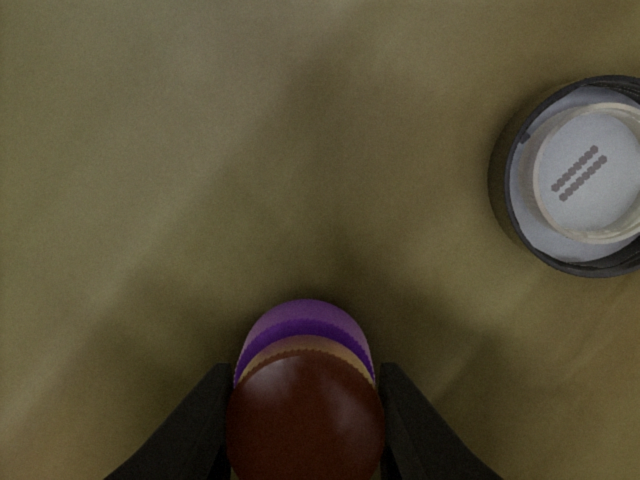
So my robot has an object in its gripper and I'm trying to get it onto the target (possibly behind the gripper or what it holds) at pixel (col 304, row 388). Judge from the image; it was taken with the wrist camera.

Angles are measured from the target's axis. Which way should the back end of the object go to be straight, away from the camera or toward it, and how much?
Away from the camera, 10 degrees.
